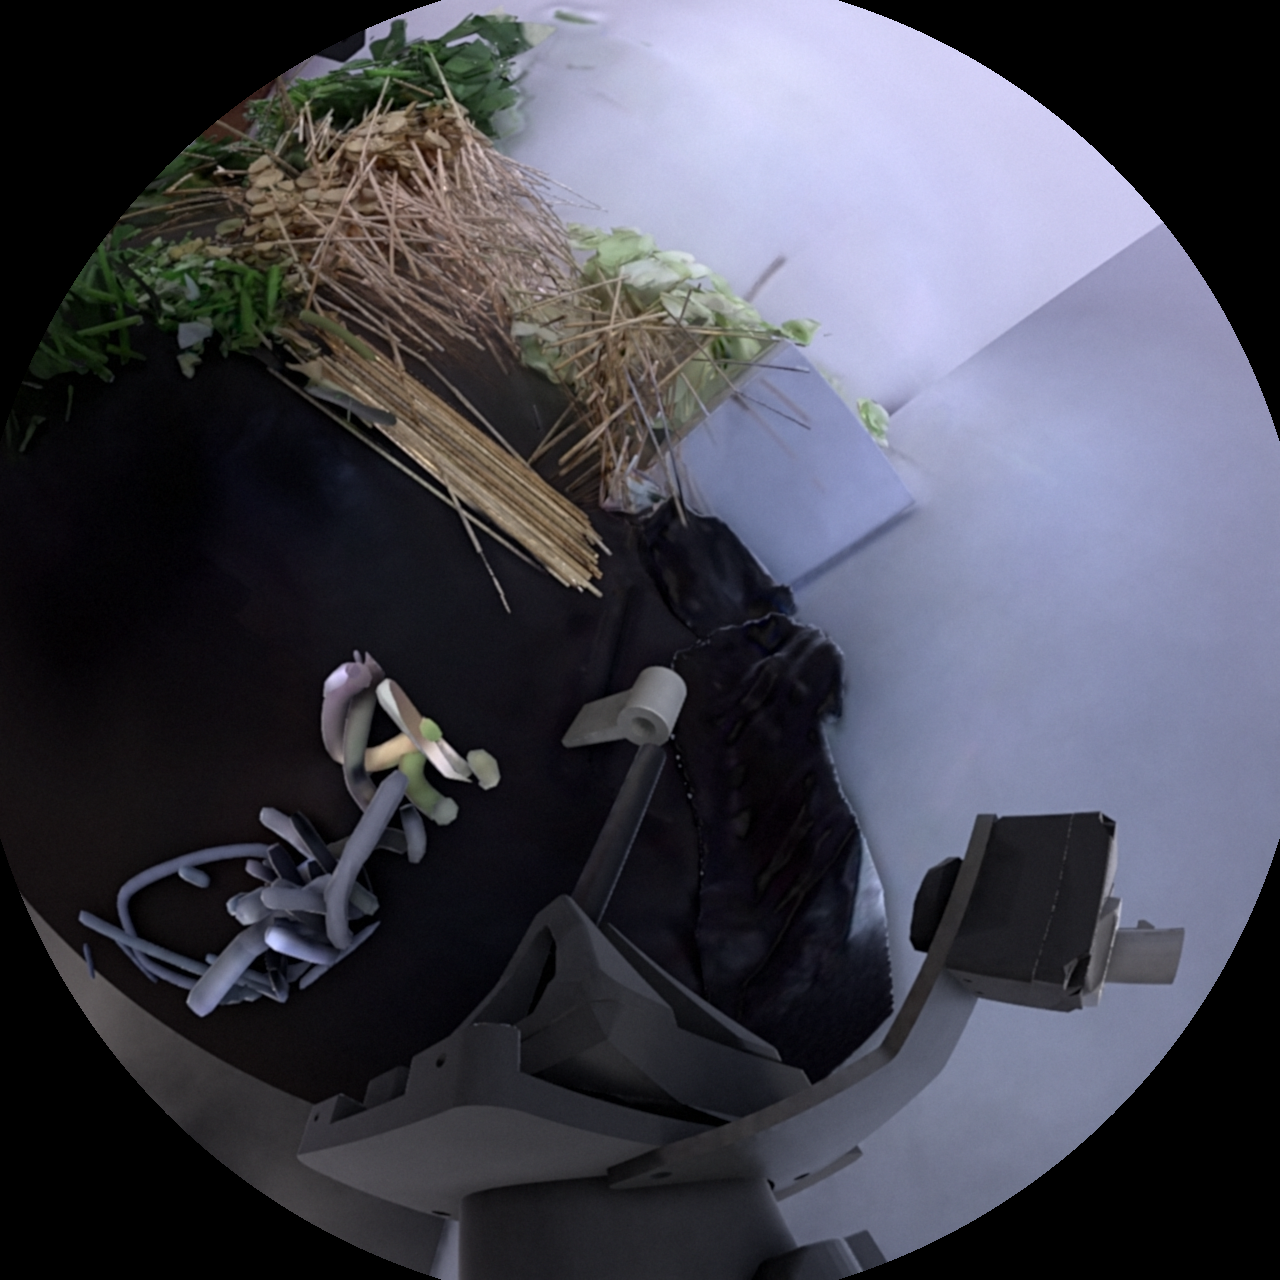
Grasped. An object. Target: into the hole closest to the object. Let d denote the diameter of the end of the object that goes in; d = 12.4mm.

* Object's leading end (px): (652, 752)
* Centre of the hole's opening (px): (642, 727)
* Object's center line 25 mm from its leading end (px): (634, 795)
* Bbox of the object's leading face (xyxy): [639, 742, 666, 762]
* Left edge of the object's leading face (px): (640, 747)
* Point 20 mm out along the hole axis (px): (627, 758)
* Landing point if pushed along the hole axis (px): (660, 735)
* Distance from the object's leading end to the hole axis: 8.9 mm
